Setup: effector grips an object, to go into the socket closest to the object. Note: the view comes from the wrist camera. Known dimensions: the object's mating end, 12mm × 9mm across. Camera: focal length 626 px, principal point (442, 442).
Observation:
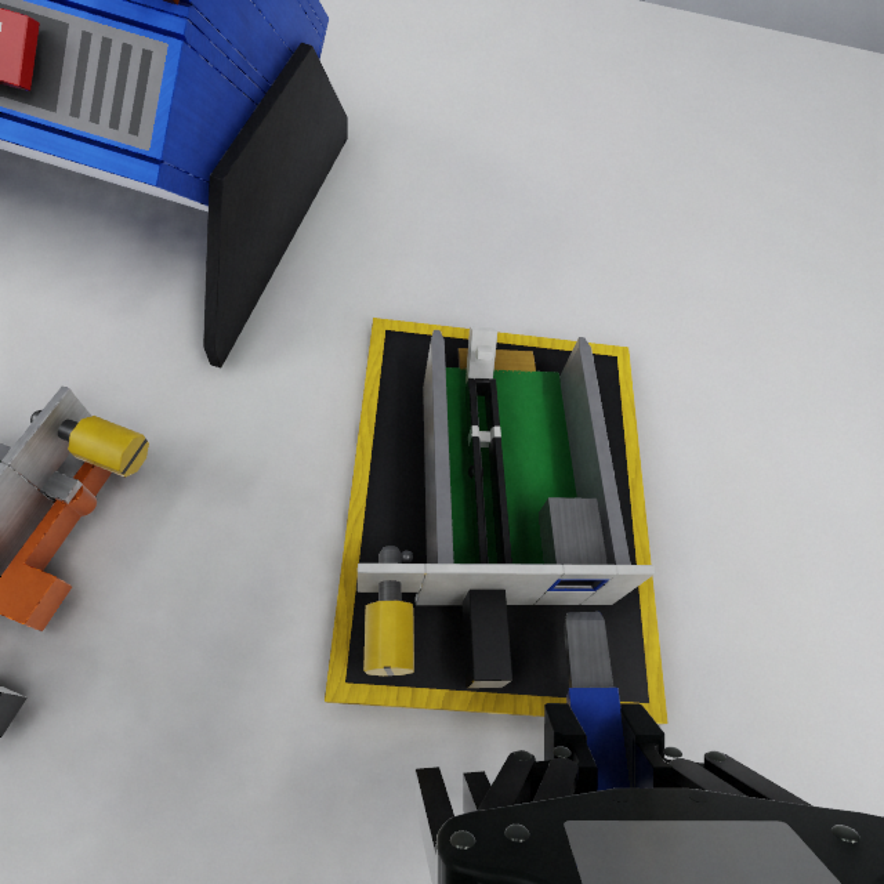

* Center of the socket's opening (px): (577, 585)
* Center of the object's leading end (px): (582, 615)
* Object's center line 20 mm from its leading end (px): (590, 681)
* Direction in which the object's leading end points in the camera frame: [0.01, -0.83, 0.55]
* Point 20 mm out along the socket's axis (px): (586, 649)
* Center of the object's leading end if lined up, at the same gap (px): (582, 615)
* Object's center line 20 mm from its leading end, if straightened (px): (591, 682)
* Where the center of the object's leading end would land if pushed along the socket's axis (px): (578, 585)

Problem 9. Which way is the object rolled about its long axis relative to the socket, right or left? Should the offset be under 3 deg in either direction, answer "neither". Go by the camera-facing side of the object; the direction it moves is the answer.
Left

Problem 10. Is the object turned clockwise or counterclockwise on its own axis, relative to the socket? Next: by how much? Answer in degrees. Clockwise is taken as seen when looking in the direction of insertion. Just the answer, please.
12.8 deg counterclockwise

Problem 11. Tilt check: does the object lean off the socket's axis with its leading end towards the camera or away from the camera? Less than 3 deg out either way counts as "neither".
Away

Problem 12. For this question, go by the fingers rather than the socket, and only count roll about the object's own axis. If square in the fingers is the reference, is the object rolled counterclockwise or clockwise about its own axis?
Counterclockwise

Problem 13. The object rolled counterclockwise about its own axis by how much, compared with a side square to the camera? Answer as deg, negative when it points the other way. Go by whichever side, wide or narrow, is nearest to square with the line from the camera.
-6.5
